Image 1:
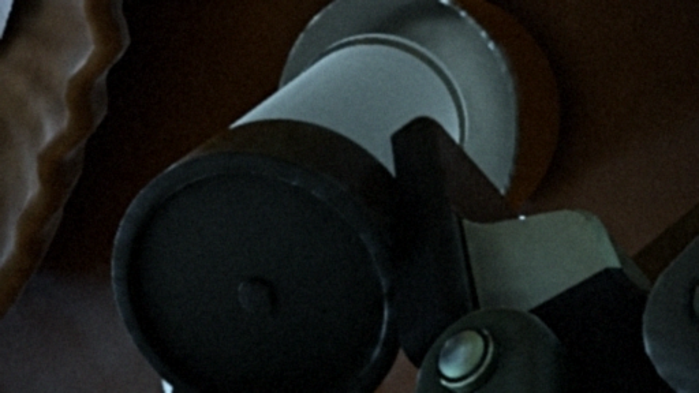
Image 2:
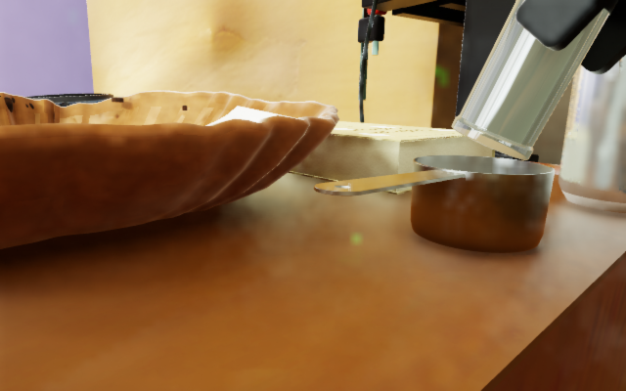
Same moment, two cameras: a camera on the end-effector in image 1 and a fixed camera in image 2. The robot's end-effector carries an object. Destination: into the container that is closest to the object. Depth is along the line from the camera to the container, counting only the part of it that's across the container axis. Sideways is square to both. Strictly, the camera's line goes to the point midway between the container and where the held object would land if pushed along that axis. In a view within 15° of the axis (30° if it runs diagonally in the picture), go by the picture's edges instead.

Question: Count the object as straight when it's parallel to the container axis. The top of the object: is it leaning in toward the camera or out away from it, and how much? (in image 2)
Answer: In toward the camera, 2 degrees

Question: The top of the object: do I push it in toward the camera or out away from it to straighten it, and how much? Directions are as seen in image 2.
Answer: Out away from the camera, 2 degrees

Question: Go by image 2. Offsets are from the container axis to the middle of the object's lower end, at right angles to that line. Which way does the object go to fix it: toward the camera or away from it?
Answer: Toward the camera, 2.7 mm.

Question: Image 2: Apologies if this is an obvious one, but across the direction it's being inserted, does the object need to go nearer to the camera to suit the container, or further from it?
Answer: nearer

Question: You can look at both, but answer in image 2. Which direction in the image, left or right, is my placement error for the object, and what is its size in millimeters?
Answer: Right, 2.4 mm

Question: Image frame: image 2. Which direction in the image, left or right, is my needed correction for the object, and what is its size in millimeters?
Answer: Left, 2.4 mm
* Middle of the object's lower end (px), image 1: (377, 123)
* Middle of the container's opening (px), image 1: (386, 127)
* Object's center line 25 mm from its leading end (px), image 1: (348, 165)
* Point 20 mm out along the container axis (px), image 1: (330, 139)
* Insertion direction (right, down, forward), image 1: [0.53, -0.18, 0.83]
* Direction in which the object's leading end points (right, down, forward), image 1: [0.22, -0.35, 0.91]
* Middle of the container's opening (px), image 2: (480, 163)
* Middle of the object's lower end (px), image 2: (488, 142)
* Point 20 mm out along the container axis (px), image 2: (485, 114)
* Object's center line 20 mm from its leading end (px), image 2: (513, 96)
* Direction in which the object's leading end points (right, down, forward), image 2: [-0.34, 0.87, 0.36]
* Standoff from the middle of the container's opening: 8.7 mm
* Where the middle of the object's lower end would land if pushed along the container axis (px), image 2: (486, 163)
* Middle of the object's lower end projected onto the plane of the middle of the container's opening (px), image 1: (400, 119)

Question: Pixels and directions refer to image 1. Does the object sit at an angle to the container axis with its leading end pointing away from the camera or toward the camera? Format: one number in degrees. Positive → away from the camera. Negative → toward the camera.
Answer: 17

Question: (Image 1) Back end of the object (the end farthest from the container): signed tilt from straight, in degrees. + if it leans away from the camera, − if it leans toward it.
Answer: -17°

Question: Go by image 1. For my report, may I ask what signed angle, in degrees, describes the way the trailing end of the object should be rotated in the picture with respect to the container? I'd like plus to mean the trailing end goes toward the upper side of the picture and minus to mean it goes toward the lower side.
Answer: +13°
